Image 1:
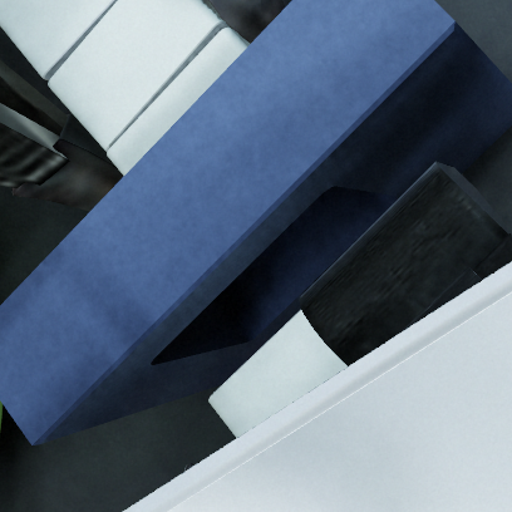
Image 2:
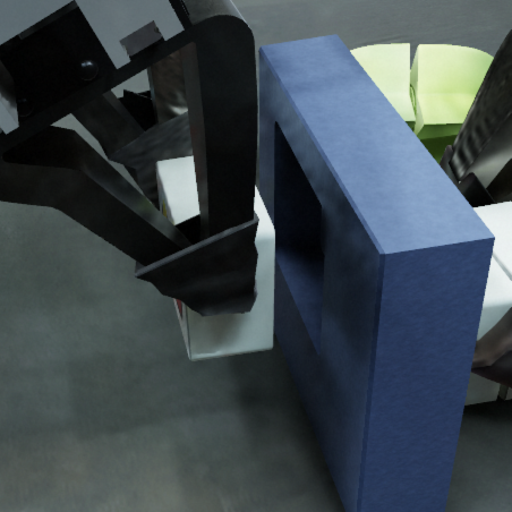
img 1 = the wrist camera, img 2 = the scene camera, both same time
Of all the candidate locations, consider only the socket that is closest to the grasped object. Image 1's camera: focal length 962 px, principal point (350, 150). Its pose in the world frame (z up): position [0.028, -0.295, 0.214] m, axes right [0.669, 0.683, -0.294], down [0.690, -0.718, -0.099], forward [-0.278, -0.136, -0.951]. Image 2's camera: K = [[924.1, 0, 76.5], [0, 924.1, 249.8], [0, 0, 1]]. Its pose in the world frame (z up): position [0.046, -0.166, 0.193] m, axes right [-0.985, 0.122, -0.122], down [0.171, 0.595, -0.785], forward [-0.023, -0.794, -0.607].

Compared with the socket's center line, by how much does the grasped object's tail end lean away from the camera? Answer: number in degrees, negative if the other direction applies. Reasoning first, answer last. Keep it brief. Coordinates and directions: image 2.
Leading end at (256, 247)
10 mm back along its center line: (216, 253)
If it were straight, that would be at (216, 253)
The difference has a component of 0.0 px nearer to the camera
At about 0.59 px/mm, that's 0.0 / 0.59 = 0.0 mm
Its tail end leans asin(0.0 / 10) = 0° that way
So: 0

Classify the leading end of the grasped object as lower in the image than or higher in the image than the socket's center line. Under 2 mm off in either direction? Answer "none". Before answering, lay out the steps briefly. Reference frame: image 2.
Leading end at (256, 247), socket at (296, 236)
Gap along the axis ≈ 9.9 mm
Pushed straight in, it lands at (295, 241)
Its miss has a component of 5.1 px toward the bottom of the picture
Scale that way ≈ 4.03 px/mm
Offset = 5.1 / 4.03 = 1.3 mm
So: none

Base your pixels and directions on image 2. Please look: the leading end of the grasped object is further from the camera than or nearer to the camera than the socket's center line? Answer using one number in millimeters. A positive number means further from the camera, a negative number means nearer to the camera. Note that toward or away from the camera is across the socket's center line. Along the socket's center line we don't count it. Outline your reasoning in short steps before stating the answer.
Image 2: leading end at (256, 247), socket at (296, 236)
Image 1: leading end at (320, 319), socket at (285, 273)
Let g be the gap along the axis, d the offset away from image 2's camera, and s the offset downward in image 2
s ≈ 1.3 mm
In image 2 it looks 10.2 mm out along the axis: 0.97 g + 0.23 d = 10.2
In image 1 it looks -0.5 mm across the axis (right is positive): -0.57 d + 0.82 s = -0.5
Solving: g = 9.9 mm, d = 2.7 mm
So: 2.7
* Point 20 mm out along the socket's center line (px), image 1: (358, 359)
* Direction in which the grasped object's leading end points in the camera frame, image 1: [-0.64, -0.71, 0.29]
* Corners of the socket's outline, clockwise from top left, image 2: (274, 117), (326, 212), (319, 359), (273, 254)
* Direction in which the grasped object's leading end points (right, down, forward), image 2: [0.99, -0.14, 0.00]
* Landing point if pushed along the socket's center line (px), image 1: (286, 278)

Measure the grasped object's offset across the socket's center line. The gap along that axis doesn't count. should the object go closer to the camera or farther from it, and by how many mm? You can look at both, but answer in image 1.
closer to the camera, 2.9 mm
